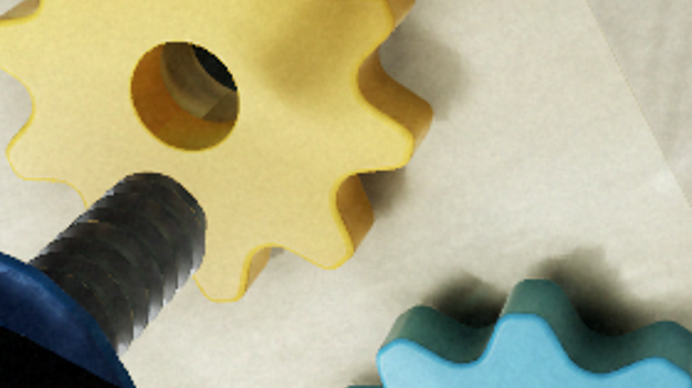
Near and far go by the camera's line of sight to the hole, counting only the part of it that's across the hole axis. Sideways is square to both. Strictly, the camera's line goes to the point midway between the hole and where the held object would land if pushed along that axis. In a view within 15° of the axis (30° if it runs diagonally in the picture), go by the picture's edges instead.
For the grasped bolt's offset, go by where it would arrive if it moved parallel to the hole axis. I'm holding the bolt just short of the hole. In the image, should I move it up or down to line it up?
up
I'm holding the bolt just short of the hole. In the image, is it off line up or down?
down
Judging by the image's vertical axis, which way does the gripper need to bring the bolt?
Up
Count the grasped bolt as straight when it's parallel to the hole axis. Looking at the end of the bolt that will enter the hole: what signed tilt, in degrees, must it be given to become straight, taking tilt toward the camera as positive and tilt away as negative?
3°
